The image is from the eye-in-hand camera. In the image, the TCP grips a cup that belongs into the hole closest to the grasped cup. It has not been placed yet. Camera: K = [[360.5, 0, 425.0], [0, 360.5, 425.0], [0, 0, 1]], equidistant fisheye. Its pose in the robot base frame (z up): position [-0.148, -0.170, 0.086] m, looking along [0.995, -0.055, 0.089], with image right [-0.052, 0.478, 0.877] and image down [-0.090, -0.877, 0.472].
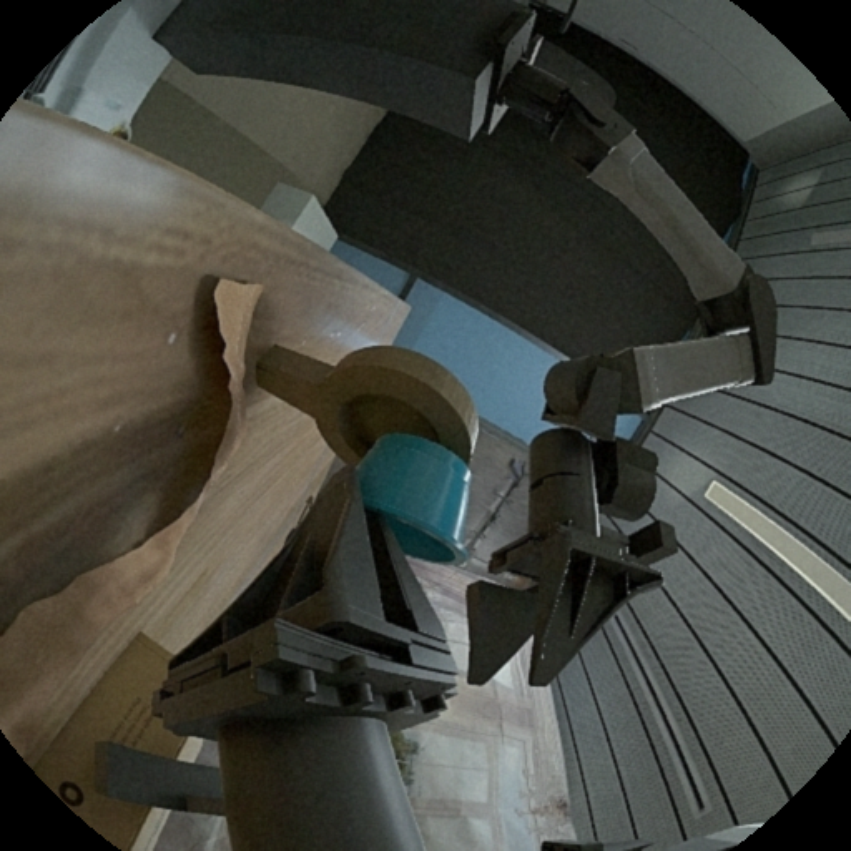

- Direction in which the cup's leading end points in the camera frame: [0.34, -0.79, 0.51]

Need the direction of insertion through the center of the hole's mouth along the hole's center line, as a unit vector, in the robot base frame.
[0.73, 0.68, 0.00]

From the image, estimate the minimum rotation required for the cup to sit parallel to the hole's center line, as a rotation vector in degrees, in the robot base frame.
[1, -1, -13]
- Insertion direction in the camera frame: [0.29, -0.66, 0.69]
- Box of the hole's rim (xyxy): [337, 393, 440, 474]
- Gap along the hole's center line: 8 mm
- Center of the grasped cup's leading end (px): (422, 463)
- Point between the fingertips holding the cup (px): (351, 477)

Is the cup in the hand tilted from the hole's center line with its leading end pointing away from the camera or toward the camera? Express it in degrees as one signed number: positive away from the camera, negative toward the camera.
-13

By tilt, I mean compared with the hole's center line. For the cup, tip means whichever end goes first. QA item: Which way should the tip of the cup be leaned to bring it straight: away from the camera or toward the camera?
The tip should be leaned 13° away from the camera.
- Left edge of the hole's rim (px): (338, 414)

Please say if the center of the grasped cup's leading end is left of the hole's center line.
No

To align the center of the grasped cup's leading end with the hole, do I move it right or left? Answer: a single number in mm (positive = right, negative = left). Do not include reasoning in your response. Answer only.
-23
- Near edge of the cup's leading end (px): (435, 442)
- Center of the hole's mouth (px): (387, 437)

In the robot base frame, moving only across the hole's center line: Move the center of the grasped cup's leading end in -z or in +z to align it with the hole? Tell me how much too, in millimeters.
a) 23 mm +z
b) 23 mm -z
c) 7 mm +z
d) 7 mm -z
b
